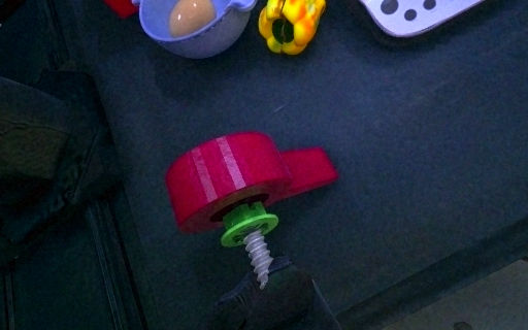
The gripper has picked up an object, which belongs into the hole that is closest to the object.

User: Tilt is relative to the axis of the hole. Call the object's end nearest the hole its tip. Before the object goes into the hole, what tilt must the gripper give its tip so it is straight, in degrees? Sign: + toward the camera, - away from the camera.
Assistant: +10°
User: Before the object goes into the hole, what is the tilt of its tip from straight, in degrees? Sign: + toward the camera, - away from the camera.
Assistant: -10°
